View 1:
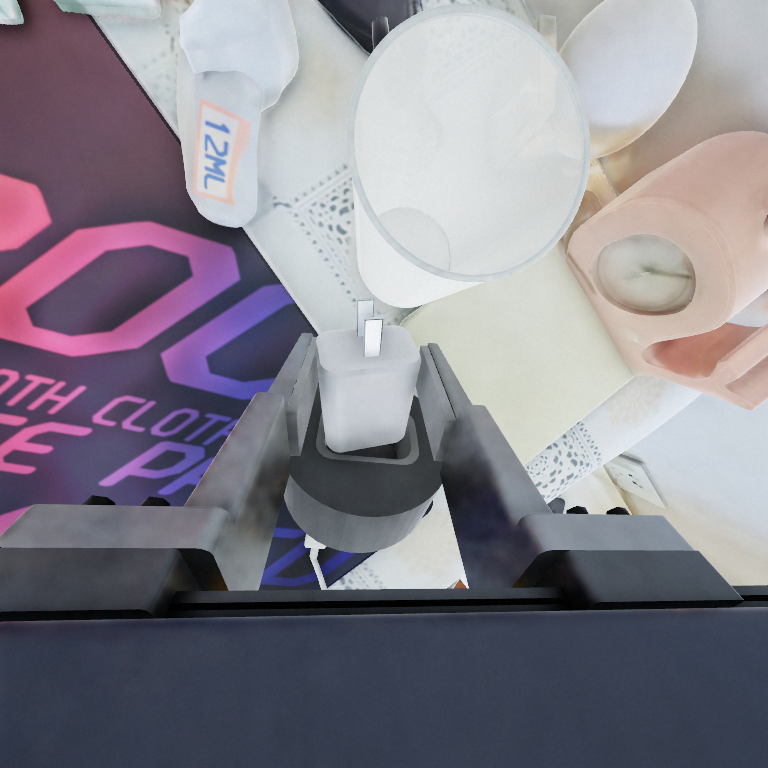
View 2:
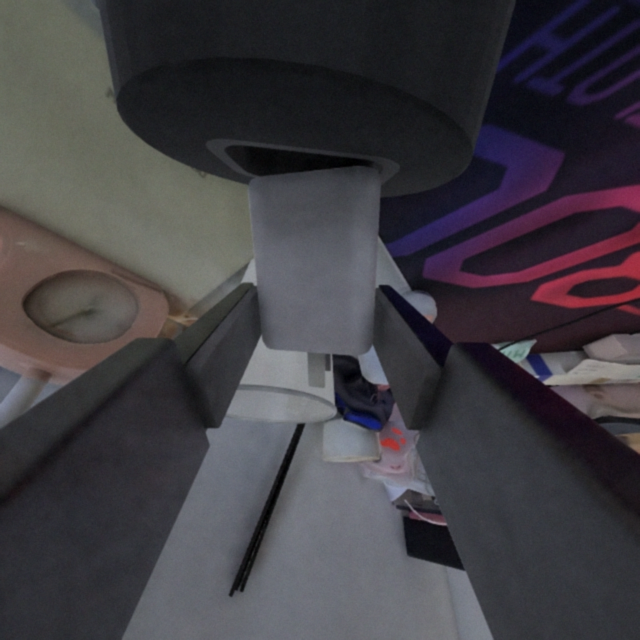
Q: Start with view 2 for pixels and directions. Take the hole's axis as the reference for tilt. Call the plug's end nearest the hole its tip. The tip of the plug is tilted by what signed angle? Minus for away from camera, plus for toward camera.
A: -5°
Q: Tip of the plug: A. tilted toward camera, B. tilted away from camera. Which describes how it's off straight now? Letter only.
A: B
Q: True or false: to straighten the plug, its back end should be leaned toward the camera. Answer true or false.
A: false
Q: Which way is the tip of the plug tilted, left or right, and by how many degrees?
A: Left, 6 degrees
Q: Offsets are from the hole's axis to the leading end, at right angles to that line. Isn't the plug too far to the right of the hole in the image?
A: Yes
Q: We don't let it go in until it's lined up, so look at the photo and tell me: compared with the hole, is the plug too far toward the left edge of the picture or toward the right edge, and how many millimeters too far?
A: Toward the right edge, 3.3 mm
